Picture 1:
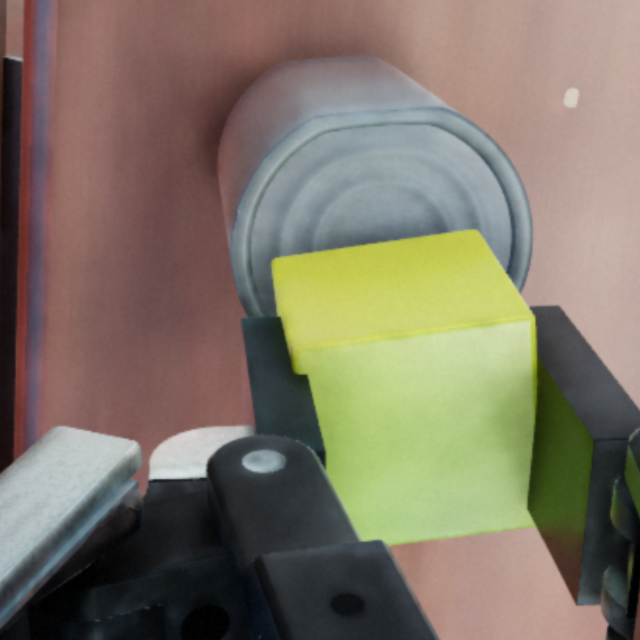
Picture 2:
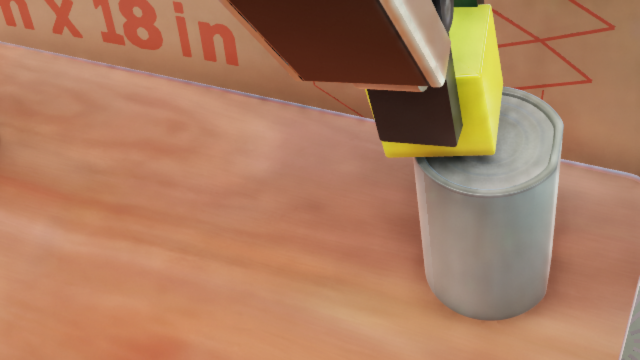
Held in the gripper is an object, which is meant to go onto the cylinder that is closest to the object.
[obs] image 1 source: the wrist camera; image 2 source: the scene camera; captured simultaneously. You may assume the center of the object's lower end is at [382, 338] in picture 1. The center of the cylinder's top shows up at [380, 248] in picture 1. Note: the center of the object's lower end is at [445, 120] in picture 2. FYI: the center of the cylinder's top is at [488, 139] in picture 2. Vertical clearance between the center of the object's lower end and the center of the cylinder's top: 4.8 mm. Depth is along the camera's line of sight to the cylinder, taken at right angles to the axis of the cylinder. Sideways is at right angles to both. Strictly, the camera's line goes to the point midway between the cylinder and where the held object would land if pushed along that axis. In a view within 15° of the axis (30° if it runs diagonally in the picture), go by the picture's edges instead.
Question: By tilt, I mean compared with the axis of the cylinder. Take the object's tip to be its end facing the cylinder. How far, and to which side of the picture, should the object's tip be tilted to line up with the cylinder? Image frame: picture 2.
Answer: 7° to the left
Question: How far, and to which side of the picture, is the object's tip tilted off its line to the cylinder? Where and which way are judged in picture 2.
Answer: 7° to the right
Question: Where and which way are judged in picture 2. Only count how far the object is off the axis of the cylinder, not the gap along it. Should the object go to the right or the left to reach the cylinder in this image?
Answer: The right
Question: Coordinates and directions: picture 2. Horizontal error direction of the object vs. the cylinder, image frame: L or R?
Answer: L
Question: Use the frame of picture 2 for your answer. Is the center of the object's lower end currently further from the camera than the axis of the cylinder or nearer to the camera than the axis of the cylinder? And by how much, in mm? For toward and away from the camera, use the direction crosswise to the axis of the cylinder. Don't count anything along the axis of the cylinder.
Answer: Further, 3.3 mm
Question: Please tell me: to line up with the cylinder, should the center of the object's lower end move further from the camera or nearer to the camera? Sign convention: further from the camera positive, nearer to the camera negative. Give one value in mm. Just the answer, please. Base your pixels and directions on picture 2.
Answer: -3.3
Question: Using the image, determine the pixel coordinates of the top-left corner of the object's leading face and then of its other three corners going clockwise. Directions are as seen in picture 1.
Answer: [269, 256], [478, 226], [487, 415], [293, 442]
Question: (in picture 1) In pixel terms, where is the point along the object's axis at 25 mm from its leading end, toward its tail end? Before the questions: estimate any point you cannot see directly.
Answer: [415, 426]
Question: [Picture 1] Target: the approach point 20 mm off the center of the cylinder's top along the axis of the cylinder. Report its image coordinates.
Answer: [405, 288]
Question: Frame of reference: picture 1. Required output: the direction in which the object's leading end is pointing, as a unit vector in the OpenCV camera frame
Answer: [0.00, -0.43, 0.90]
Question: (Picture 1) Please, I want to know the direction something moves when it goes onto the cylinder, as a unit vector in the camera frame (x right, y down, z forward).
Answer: [0.02, -0.31, 0.95]
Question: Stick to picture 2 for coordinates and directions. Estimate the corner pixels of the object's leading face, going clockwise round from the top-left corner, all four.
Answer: [401, 88], [503, 83], [495, 156], [385, 159]
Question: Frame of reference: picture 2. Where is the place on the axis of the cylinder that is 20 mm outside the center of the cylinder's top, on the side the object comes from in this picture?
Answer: [487, 86]
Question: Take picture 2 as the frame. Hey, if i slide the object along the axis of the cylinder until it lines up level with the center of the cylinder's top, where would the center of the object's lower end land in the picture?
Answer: [446, 132]
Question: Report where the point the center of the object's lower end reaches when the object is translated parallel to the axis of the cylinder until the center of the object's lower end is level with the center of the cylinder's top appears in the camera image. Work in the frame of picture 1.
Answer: [376, 327]
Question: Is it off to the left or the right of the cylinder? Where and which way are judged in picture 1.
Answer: left
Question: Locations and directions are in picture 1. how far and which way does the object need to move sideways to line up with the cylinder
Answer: 5.9 mm right
